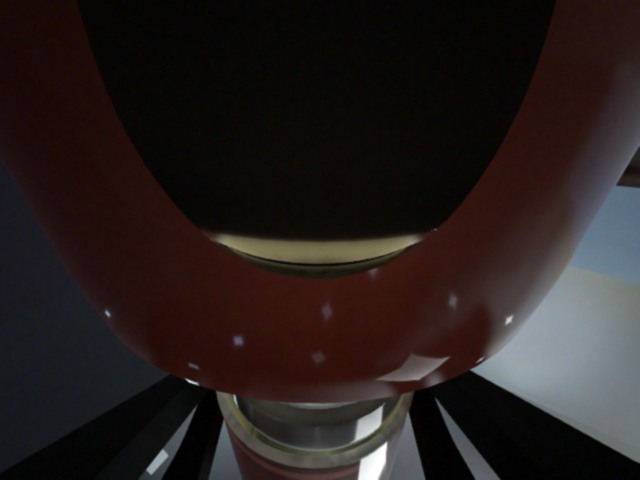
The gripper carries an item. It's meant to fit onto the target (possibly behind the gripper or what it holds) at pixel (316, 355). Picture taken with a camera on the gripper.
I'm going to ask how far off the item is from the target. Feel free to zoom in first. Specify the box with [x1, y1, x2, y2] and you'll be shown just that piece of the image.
[180, 180, 480, 480]
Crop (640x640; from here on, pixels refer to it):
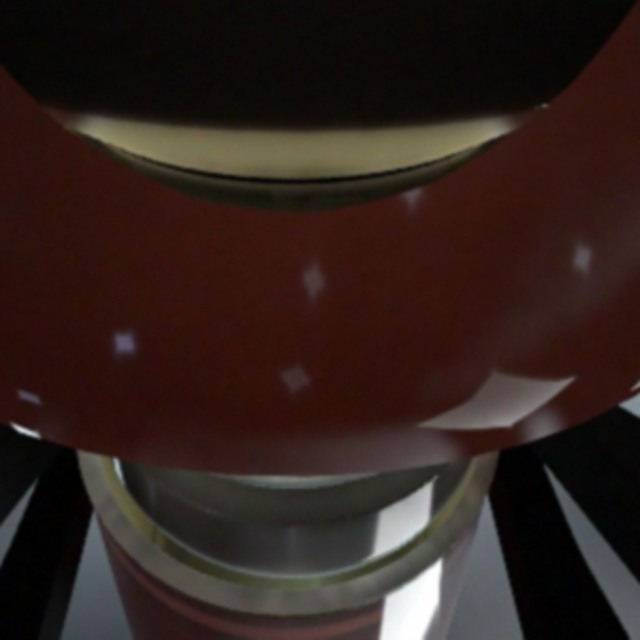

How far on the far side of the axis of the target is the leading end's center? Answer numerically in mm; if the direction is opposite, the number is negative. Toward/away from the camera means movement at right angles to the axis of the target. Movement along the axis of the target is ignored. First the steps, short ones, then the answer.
Leading end at (289, 374), target at (292, 374)
Gap along the axis ≈ 8.5 mm
Pushed straight on, it lands at (290, 337)
Its miss has a component of 36.5 px to the far side
Scale that way ≈ 5.81 px/mm
Offset = 36.5 / 5.81 = 6.3 mm
Answer: 6.3

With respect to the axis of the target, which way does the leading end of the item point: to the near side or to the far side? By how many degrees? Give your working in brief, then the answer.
Leading end at (289, 374)
10 mm back along its center line: (289, 416)
If it were straight, that would be at (288, 412)
The difference has a component of 3.8 px to the near side
At about 5.61 px/mm, that's 3.8 / 5.61 = 0.7 mm
Its back end leans asin(0.7 / 10) = 4° that way, so its leading end points to the far side
Answer: Far side, 4°
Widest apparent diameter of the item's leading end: 425 px
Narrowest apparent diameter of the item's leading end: 365 px
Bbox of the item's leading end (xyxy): [75, 245, 499, 611]
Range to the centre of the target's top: 9.2 cm
